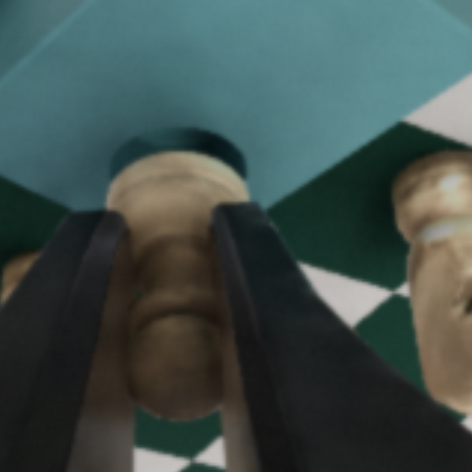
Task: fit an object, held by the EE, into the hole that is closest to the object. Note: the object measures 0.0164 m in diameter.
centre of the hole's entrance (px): [177, 172]
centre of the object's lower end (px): [178, 203]
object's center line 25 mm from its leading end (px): [180, 378]
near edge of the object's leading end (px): [177, 149]
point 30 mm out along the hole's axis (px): [181, 389]
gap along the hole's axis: 10 mm
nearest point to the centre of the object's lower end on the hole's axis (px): [179, 236]
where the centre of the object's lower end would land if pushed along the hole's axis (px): [176, 138]
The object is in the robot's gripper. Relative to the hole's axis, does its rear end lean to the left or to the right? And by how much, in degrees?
0 deg
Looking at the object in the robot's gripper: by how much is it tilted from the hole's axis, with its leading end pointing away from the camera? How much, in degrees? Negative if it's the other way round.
9
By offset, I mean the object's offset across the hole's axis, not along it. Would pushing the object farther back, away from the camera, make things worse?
No
